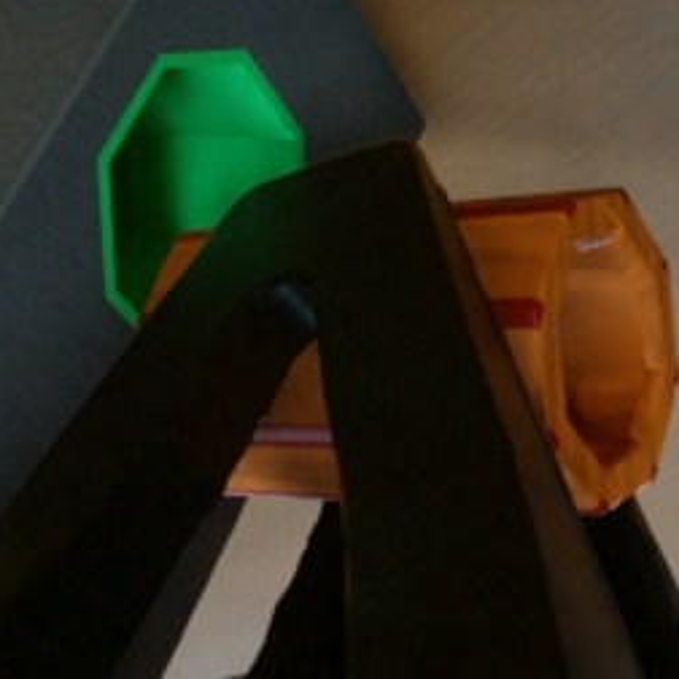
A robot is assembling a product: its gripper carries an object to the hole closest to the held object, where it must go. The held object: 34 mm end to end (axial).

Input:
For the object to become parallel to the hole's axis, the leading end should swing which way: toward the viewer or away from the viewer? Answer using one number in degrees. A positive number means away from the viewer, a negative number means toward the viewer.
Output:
-1

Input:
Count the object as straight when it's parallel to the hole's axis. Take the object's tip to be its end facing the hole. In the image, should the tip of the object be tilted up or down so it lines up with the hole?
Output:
up

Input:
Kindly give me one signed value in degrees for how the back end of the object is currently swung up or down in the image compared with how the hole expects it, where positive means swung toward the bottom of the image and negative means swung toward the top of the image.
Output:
-7°
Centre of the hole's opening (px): [211, 209]
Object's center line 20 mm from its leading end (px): [438, 350]
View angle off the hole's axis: 50°
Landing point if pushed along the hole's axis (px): [192, 349]
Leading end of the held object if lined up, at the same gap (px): [248, 211]
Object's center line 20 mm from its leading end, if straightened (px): [439, 381]
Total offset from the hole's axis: 12 mm
